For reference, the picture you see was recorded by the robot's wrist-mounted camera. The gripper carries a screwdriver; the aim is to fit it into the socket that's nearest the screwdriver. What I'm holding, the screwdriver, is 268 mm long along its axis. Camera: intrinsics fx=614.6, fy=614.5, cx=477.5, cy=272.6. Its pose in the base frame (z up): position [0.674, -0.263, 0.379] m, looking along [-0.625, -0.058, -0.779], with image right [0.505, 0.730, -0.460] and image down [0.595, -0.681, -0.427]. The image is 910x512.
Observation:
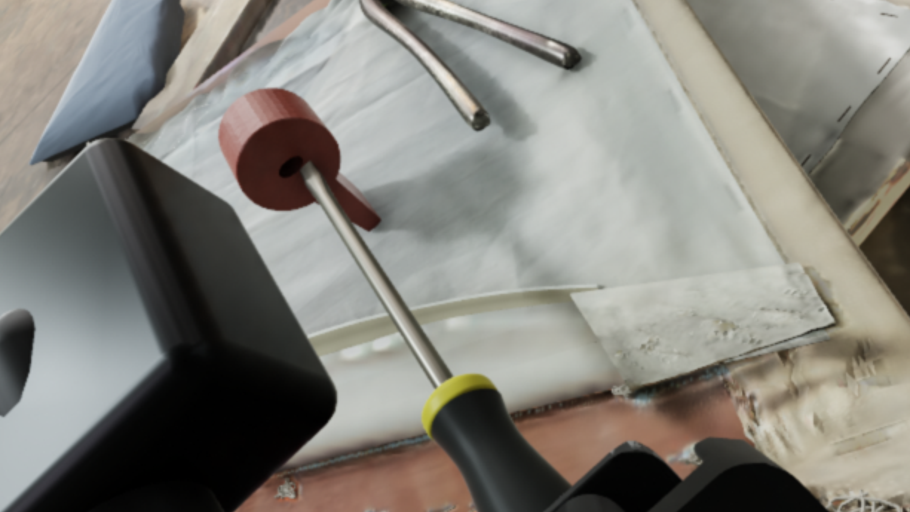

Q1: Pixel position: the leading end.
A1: [305, 166]
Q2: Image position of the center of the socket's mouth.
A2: [291, 167]
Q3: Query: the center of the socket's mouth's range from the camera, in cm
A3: 30.9 cm
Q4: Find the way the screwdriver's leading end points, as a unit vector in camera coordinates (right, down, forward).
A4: [-0.49, -0.60, 0.64]
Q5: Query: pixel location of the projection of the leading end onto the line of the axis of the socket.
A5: [292, 169]
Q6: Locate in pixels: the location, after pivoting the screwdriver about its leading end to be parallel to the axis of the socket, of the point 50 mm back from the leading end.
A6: [343, 223]
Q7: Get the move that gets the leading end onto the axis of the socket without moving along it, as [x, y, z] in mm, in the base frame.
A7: [0.0, -5.1, 3.1]
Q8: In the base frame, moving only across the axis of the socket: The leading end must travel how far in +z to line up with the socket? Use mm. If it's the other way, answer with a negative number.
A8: 3
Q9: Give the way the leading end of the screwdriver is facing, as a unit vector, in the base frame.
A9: [-1.00, 0.01, -0.02]
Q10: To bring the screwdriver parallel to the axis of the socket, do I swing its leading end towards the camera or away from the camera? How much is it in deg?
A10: towards, 1 deg
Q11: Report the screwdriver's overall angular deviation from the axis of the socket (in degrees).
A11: 1 deg
